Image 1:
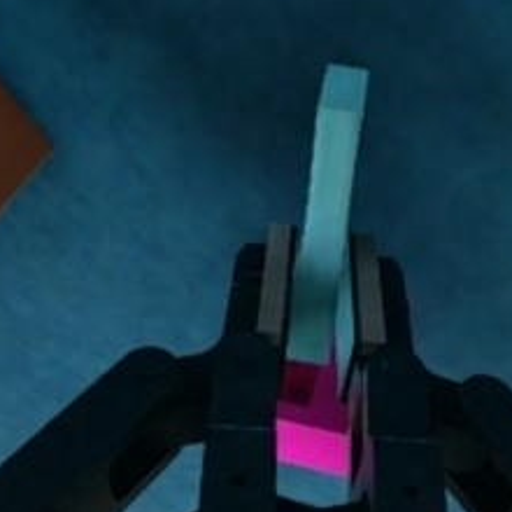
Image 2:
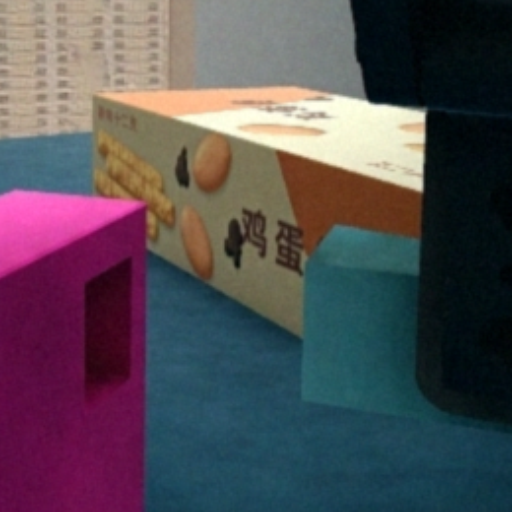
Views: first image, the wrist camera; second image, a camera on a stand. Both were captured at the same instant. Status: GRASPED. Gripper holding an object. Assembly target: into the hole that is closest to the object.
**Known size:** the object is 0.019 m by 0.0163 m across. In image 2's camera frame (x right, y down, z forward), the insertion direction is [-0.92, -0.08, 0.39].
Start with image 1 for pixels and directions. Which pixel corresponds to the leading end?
(302,334)
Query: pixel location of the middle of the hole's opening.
(289,376)
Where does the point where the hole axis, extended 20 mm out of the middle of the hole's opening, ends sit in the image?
(293,336)
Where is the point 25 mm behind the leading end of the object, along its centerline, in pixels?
(311,268)
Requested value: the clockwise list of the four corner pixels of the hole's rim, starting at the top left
(271,347), (321,359), (308,407), (254,394)
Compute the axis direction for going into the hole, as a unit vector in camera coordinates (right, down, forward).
[-0.13, 0.76, 0.64]
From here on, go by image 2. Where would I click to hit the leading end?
(318,309)
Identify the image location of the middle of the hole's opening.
(108,333)
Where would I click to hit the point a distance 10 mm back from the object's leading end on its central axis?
(394,320)
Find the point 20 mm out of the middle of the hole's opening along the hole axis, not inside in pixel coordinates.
(237,351)
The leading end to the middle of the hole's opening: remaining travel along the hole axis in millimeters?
32.4 mm
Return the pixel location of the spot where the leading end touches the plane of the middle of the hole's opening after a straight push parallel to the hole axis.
(98,282)
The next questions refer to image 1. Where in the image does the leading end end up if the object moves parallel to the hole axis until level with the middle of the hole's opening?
(294,401)
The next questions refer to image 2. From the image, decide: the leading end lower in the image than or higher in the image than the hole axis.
Higher
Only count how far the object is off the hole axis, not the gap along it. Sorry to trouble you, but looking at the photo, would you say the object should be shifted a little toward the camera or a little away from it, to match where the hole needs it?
away
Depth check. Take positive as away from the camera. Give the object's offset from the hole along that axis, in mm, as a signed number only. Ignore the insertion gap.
-6.5
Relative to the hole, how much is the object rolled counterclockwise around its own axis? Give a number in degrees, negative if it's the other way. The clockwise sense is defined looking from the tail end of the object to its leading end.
5
